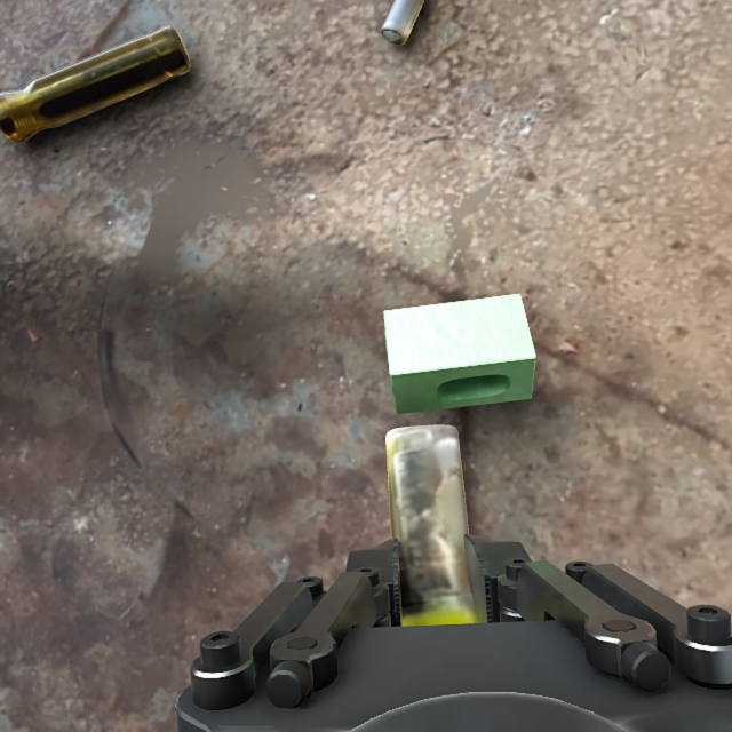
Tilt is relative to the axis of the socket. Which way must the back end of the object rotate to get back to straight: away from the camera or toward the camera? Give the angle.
Toward the camera, 6°

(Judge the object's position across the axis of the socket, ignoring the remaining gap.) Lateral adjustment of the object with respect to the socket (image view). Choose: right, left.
Right

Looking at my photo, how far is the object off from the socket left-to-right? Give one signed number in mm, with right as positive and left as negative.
-19.8 mm

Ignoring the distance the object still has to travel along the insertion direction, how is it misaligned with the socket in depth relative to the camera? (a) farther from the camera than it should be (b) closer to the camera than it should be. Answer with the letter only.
a

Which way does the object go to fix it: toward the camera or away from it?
Toward the camera, 5.4 mm.
